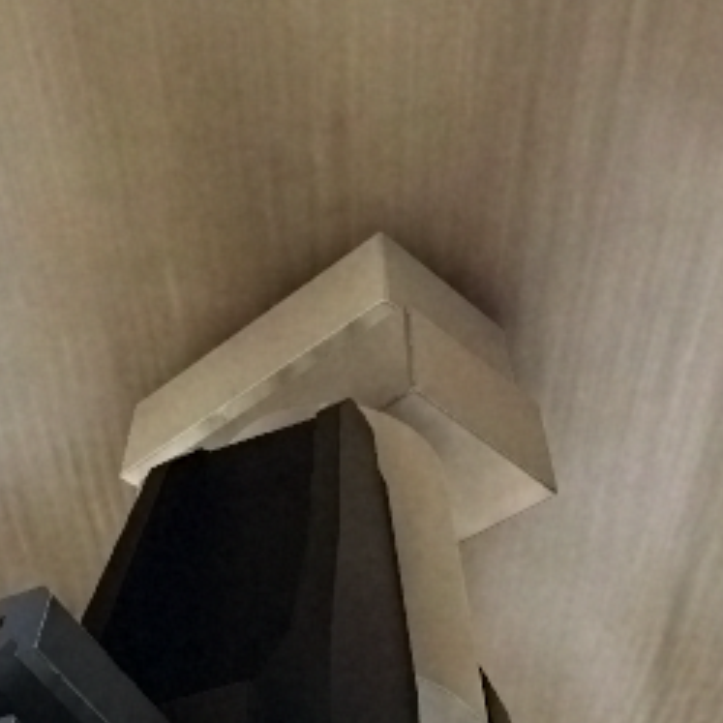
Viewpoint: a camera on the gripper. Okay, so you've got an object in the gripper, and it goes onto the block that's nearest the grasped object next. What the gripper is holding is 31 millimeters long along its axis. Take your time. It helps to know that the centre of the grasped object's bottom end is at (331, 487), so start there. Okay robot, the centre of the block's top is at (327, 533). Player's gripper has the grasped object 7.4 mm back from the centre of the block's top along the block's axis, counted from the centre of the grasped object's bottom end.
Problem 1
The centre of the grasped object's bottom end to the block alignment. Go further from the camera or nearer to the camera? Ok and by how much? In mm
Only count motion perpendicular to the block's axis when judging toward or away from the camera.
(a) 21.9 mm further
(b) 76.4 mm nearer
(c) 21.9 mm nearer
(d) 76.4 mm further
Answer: a
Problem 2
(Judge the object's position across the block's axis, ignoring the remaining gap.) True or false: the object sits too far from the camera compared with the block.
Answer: False
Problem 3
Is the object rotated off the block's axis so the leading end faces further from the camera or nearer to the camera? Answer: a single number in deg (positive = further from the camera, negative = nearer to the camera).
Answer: +7
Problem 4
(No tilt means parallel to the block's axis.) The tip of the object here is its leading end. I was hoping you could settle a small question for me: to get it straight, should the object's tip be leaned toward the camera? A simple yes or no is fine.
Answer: Yes
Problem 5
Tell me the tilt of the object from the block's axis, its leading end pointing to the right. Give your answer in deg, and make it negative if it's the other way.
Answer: -1
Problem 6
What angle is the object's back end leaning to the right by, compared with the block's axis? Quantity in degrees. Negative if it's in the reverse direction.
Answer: +1
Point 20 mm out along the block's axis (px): (326, 682)
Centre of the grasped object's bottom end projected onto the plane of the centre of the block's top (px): (331, 436)
